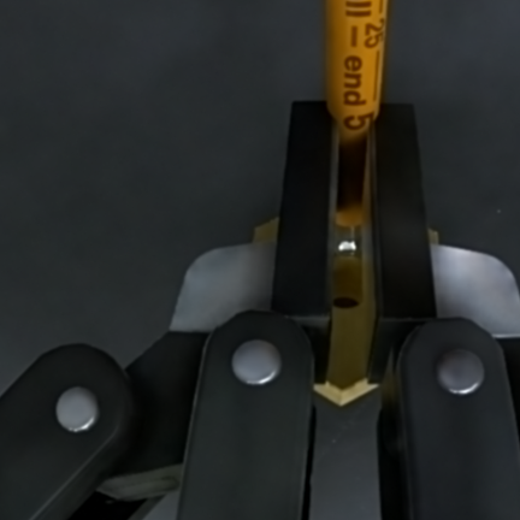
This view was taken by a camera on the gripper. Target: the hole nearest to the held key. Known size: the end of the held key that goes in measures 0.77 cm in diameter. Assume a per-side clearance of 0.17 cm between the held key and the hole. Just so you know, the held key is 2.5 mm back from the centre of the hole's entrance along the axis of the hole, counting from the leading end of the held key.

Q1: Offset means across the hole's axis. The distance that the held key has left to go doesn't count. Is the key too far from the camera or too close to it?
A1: Too far from the camera, by 6.2 mm.

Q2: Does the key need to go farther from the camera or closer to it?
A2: Closer to the camera, by 6.2 mm.

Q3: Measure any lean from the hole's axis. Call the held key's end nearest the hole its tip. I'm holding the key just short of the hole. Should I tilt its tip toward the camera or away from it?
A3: Away from the camera.

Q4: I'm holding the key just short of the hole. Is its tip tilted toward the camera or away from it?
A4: Toward the camera.

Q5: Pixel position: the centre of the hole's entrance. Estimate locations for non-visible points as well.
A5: (344, 281)

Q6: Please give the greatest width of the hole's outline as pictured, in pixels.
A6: 56 px

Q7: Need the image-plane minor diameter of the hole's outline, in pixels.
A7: 53 px

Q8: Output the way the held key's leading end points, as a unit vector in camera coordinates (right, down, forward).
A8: [0.01, 0.60, 0.80]

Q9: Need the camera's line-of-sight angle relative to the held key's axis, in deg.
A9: 35°

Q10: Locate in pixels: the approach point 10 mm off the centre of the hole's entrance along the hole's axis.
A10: (345, 264)

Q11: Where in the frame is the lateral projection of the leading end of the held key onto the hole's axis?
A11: (345, 277)

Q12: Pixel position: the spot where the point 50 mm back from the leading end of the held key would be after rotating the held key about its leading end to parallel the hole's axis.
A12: (353, 90)

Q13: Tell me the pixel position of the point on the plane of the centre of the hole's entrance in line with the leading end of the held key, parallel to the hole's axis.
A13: (346, 251)
